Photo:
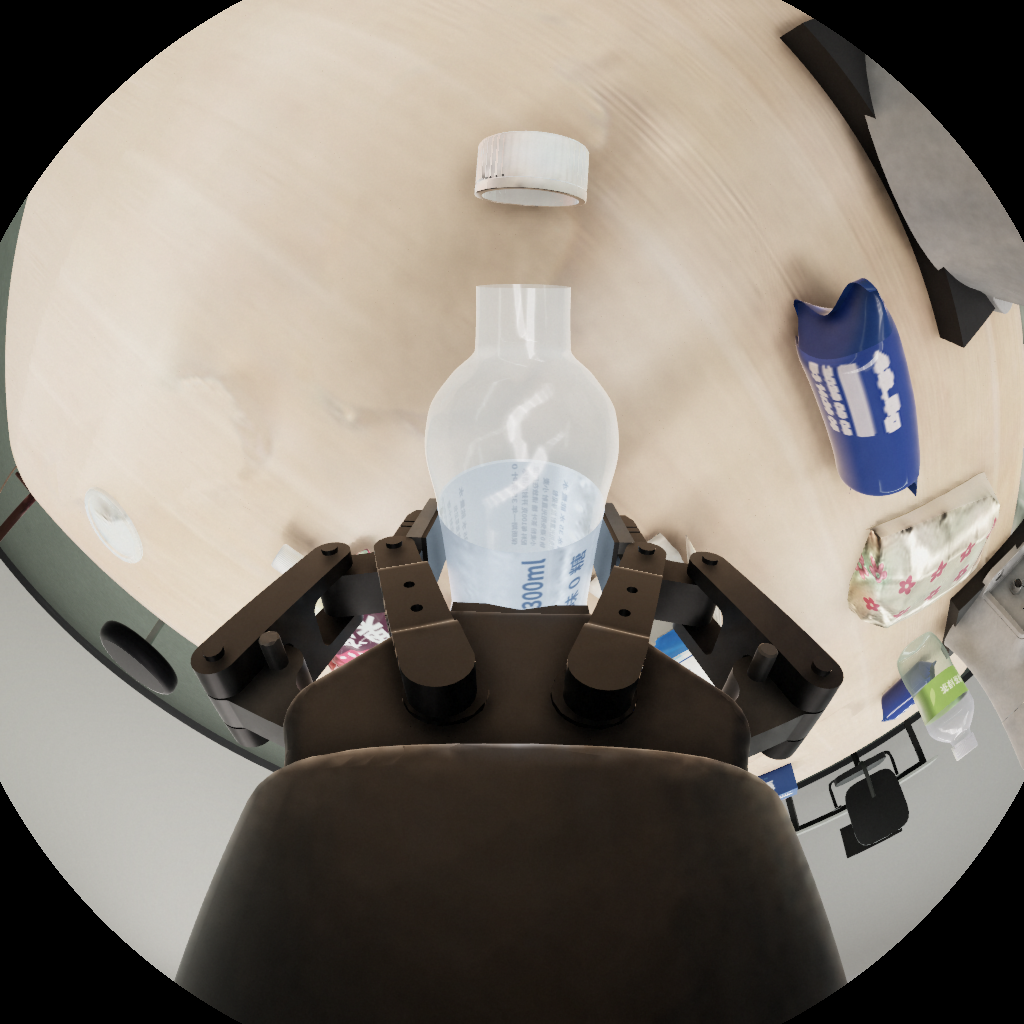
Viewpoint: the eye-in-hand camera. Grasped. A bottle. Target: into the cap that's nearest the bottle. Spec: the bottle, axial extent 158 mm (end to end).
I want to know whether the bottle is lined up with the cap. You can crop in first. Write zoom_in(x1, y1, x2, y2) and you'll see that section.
zoom_in(270, 130, 830, 690)
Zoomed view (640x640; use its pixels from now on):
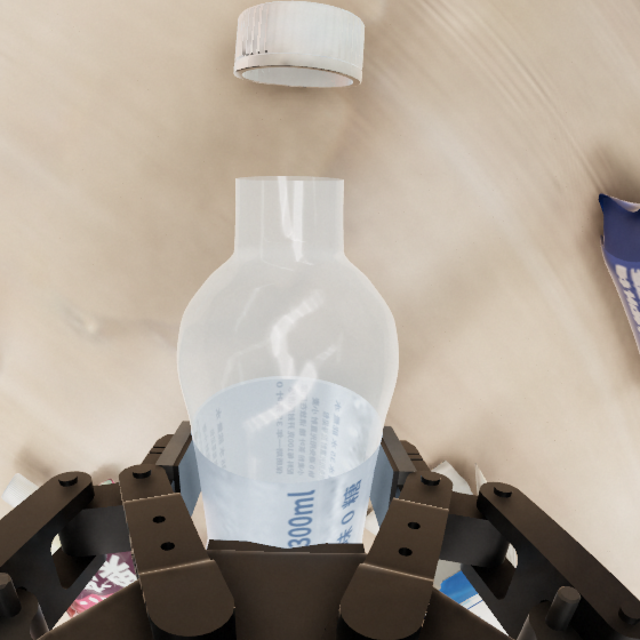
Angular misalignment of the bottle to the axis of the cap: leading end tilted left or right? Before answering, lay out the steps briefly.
Leading end at (289, 177)
50 mm back along its center line: (287, 363)
If it were straight, that would be at (277, 363)
The difference has a component of 10.7 px right
At about 3.64 px/mm, that's 10.7 / 3.64 = 2.9 mm
Its rear end leans asin(2.9 / 50) = 3° that way, so its leading end points left
Answer: left
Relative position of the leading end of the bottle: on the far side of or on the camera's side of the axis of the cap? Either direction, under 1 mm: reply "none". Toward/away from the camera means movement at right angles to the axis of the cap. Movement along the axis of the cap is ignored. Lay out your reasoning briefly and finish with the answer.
Leading end at (289, 177), cap at (297, 77)
Gap along the axis ≈ 26.9 mm
Pushed straight in, it lands at (297, 71)
Its miss has a component of 6.3 px towards the camera
Scale that way ≈ 0.71 px/mm
Offset = 6.3 / 0.71 = 8.9 mm
Answer: camera's side
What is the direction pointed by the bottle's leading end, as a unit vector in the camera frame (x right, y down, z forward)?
[0.00, -0.82, -0.57]
